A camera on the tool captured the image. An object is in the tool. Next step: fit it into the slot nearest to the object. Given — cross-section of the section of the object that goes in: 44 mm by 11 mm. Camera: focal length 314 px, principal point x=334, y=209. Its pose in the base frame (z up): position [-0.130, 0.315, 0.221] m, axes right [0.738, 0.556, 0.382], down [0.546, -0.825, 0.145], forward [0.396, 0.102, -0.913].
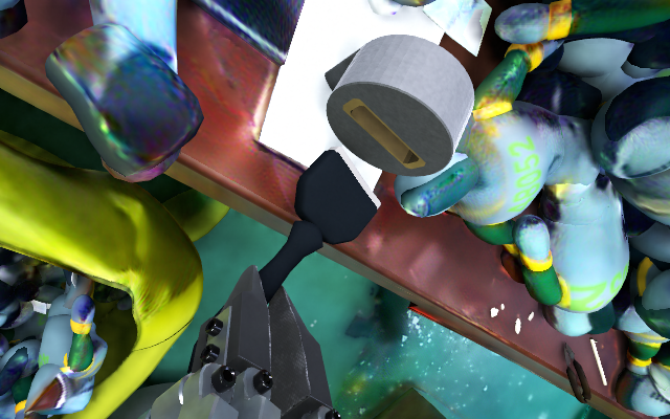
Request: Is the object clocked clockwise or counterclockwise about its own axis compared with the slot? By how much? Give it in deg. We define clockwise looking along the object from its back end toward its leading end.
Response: 8.8 degrees clockwise
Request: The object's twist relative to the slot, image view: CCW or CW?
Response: CW
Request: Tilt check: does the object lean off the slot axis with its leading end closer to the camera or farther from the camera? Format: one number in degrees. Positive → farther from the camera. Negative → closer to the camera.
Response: 1.7
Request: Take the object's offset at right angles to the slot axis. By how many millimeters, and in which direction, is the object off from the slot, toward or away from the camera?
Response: 5.2 mm away from the camera
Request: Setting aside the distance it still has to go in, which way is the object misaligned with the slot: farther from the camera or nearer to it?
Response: Farther
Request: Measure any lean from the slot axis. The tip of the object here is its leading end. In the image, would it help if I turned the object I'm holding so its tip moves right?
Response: No
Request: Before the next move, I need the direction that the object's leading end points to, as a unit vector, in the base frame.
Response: [0.20, 0.97, -0.16]
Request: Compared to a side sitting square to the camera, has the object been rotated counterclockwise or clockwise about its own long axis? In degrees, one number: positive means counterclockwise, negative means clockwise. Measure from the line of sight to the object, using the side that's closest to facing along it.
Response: -28.2
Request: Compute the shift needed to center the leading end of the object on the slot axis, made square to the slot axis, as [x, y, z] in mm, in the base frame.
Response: [0.5, 1.4, 5.9]
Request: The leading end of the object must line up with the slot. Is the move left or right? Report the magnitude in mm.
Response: 3.1 mm right
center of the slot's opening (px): x=385, y=136
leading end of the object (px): x=357, y=176
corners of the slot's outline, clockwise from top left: x=348, y=112, x=362, y=103, x=420, y=160, x=404, y=164
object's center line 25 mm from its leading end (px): x=328, y=209
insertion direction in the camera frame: [0.45, -0.84, 0.31]
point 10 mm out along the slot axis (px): x=377, y=151
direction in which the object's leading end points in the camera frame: [0.62, -0.71, 0.33]
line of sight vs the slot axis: 56.3 degrees
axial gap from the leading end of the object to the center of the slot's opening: 25.9 mm
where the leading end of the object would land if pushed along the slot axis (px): x=377, y=139
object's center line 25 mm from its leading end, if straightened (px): x=336, y=215
